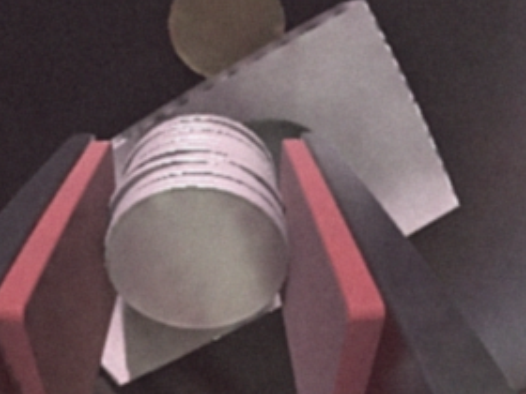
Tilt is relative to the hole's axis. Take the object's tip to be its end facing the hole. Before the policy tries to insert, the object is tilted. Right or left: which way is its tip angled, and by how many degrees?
Right, 3 degrees
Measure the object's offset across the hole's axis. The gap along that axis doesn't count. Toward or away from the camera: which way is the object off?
Toward the camera
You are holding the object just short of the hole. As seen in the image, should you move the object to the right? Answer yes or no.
Yes
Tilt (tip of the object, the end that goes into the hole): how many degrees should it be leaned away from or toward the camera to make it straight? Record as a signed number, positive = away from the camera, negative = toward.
12°
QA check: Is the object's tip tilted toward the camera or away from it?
The tip is tilted 12° toward the camera.
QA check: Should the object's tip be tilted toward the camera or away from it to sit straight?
The tip should be tilted 12° away from the camera.
